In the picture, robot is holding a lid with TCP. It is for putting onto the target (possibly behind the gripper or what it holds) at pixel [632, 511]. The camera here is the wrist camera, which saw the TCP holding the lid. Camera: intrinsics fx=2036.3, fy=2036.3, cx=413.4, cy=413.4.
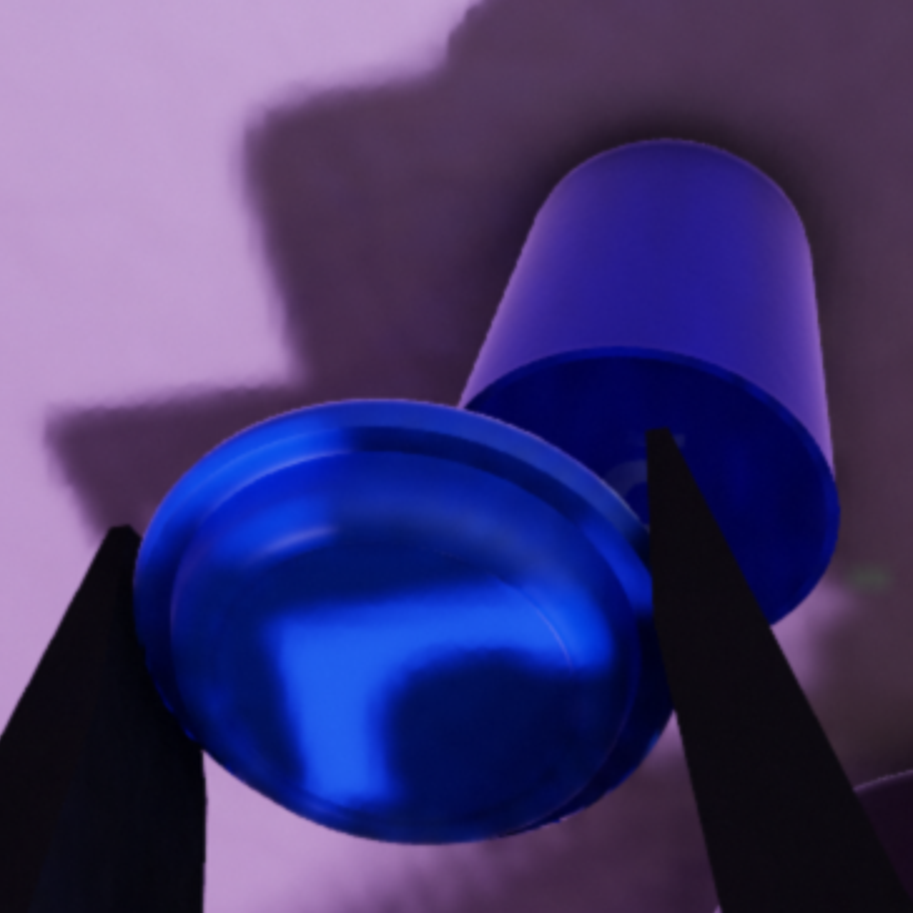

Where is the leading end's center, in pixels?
(408, 621)

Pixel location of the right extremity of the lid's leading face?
(680, 675)

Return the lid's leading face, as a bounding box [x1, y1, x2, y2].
[141, 390, 686, 822]

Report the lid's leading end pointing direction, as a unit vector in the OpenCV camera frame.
[0.15, -0.55, 0.82]

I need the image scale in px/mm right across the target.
13.3

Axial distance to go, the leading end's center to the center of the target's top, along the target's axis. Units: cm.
1.75 cm

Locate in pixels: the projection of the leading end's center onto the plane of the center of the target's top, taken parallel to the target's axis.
(450, 462)

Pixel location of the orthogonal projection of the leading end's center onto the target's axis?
(608, 675)

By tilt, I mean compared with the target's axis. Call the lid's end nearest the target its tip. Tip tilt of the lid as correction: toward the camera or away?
As correction, the tip should be tilted 5° toward the camera.

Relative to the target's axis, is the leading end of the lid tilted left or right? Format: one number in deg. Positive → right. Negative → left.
-1

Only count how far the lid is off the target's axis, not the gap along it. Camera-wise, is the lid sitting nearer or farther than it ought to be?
nearer

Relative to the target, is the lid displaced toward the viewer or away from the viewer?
Toward the viewer
